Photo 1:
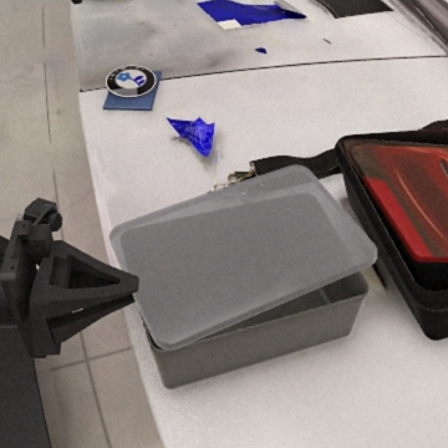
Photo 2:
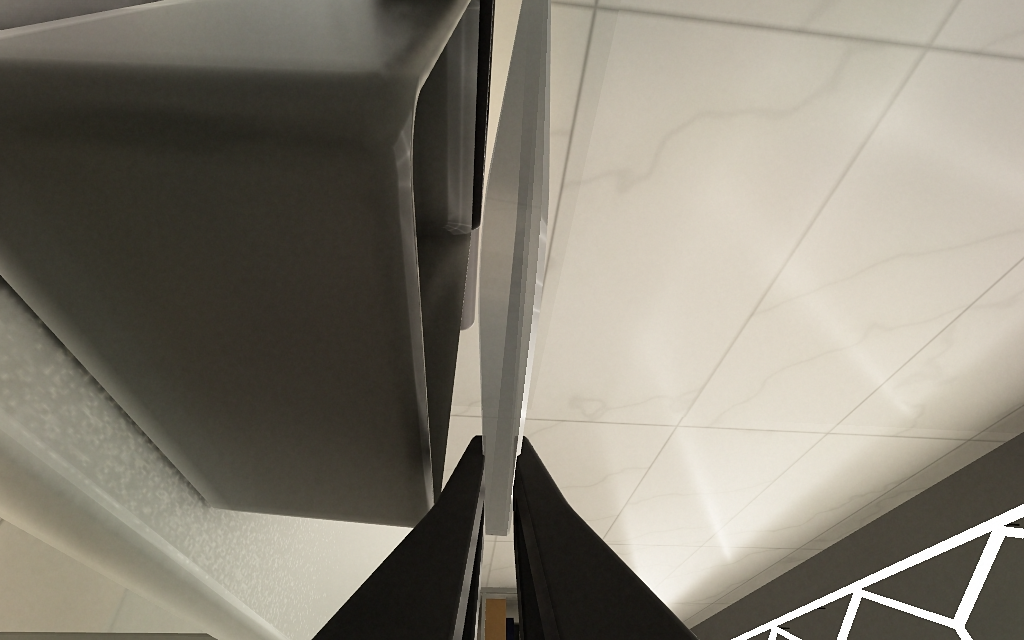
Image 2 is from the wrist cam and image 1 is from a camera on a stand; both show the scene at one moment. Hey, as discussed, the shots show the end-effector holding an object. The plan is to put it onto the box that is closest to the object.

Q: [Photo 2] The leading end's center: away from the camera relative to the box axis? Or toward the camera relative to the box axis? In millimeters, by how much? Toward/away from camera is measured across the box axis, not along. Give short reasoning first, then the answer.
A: Photo 2: leading end at (510,223), box at (461,215)
Photo 1: leading end at (240,247), box at (241,261)
Let g be the gap along the axis, d the offset away from photo 2's camera, and s the offset downward in photo 2
s ≈ 1.6 mm
In photo 2 it looks 19.9 mm out along the axis: 1.0 g + 0.06 d = 19.9
In photo 1 it looks -1.7 mm across the axis (right is positive): 0.99 d - 0.14 s = -1.7
Solving: g = 20.0 mm, d = -1.5 mm
=> toward, 1.5 mm

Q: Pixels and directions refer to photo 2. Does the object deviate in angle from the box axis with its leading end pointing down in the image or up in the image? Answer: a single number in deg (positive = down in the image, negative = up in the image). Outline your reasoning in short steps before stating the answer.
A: Leading end at (510,223)
10 mm back along its center line: (535,225)
If it were straight, that would be at (535,225)
The difference has a component of 0.3 px up in the image
At about 2.52 px/mm, that's 0.3 / 2.52 = 0.1 mm
Its rear end leans asin(0.1 / 10) = 1° that way, so its leading end points down in the image
=> +1

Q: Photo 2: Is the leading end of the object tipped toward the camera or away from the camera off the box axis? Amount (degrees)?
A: away, 5°

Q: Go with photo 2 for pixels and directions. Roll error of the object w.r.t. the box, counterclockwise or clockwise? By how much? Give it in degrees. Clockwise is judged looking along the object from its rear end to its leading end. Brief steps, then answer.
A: Across its leading end, its midline runs from (505,334) to (520,8)
Matched to the box, that would run from (504,346) to (521,3)
So it's rolled about 7° counterclockwise
=> counterclockwise, 7°

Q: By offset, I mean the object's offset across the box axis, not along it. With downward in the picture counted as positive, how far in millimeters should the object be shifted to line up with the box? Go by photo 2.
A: -1.6 mm

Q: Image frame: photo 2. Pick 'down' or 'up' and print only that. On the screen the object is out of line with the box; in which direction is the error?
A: down
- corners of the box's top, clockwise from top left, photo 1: (117,231), (312,190), (374,293), (152,355)
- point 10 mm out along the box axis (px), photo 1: (241,254)
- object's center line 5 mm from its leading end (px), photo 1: (239,243)
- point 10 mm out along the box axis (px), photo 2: (486,217)
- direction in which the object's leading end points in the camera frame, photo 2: [-1.00, -0.07, 0.01]
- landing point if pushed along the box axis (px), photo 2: (461,219)
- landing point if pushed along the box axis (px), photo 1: (239,263)

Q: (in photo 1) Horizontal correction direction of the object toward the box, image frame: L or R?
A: R

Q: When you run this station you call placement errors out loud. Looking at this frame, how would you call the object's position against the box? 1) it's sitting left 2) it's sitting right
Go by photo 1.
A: 1
